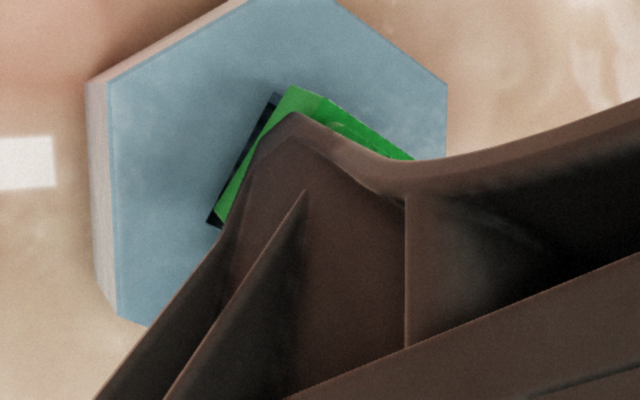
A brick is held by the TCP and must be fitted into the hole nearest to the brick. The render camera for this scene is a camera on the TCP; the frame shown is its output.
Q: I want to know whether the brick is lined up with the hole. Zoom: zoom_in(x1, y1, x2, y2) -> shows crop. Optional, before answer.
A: zoom_in(130, 10, 480, 360)
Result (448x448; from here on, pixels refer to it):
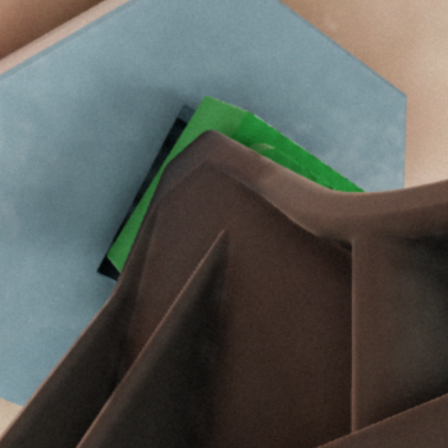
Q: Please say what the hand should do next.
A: Swing the brick's rear end 9 degrees toward the top of the picture, pivoting on its leading end. Shift the brick 2.5 mm toward the bottom of the picture. Then push it straight in.
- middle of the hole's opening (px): (216, 230)
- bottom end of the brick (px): (228, 219)
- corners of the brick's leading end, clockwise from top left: (205, 94), (341, 186), (249, 332), (105, 255)
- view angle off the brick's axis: 26 degrees
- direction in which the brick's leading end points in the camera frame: [-0.37, -0.28, 0.88]
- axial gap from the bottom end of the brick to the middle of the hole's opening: 3.2 mm
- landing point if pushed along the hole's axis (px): (221, 217)
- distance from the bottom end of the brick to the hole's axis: 2.5 mm
